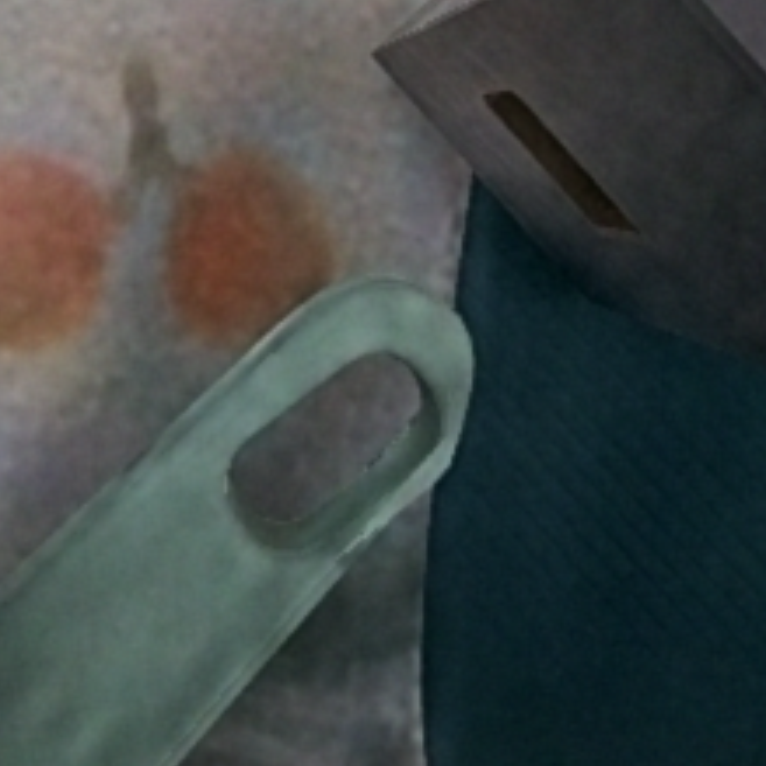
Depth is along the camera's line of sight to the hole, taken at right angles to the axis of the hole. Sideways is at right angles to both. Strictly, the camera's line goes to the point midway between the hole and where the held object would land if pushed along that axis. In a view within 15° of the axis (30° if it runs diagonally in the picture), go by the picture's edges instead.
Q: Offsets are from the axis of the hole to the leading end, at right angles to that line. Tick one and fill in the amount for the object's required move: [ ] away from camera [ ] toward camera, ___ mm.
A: Away from camera, 4.5 mm
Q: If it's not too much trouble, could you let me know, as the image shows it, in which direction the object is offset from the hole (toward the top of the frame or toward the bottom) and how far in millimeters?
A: Toward the bottom of the frame, 2.0 mm
